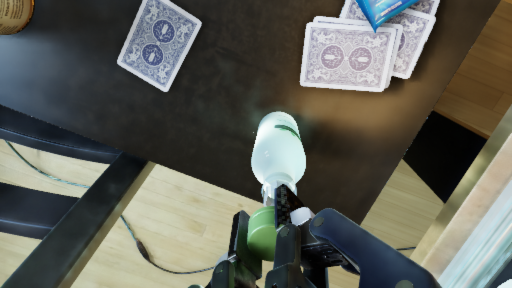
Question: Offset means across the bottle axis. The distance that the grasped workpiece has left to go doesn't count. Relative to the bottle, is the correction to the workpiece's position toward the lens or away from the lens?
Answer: Away from the lens
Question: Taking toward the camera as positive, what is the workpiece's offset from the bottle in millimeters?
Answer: 5 mm
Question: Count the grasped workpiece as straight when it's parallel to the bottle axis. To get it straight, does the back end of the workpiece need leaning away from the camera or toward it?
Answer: Toward the camera
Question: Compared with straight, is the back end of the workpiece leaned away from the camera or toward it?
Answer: Away from the camera
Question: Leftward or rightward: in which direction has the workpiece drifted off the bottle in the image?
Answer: Leftward
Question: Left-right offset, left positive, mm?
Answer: 5 mm
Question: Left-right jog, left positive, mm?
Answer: -5 mm
